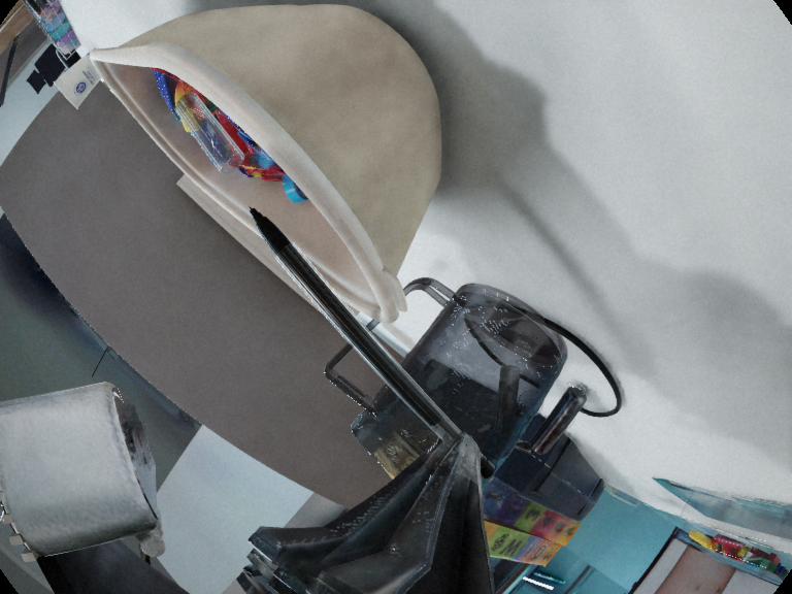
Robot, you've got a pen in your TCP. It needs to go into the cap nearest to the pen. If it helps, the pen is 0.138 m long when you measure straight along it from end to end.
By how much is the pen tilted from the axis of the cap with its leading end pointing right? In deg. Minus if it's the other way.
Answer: -1
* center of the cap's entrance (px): (232, 164)
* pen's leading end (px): (248, 205)
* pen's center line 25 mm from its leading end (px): (294, 262)
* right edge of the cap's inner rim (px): (242, 156)
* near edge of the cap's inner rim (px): (229, 159)
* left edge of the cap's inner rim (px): (223, 171)
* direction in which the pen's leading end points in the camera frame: [-0.63, -0.75, -0.17]
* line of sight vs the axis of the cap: 64°
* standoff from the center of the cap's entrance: 16.2 mm
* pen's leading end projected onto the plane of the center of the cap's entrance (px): (222, 172)
